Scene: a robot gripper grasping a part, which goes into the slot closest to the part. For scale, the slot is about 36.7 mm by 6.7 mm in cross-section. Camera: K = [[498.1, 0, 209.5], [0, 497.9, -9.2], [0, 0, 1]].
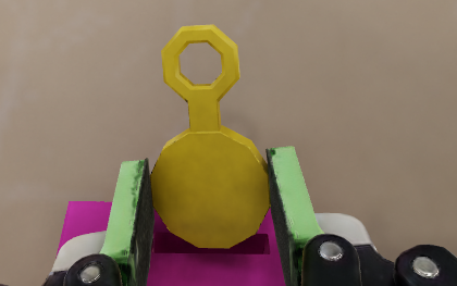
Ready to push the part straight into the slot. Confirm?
No. Tilt the part's back end 12° to the right and 29° toward the viewer, pivoting on its leading end. Twist it 11° anticlockwise, as seen from its back end. Shift the part 0.001 m to the left and 0.002 m away from the viewer. Then push it straight in.
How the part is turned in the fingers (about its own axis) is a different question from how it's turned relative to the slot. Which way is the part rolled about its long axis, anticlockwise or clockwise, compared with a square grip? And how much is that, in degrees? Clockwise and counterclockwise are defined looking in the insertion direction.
10° clockwise
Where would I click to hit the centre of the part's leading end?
(215, 243)
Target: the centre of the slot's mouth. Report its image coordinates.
(211, 243)
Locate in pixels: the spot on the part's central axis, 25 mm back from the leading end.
(208, 164)
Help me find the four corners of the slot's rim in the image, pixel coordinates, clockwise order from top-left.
(154, 232), (267, 233), (270, 254), (152, 252)
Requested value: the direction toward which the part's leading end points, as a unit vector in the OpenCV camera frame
[0.08, 0.99, 0.06]
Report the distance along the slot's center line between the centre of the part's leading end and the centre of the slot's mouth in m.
0.004 m
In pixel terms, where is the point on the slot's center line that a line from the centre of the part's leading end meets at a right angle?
(212, 235)
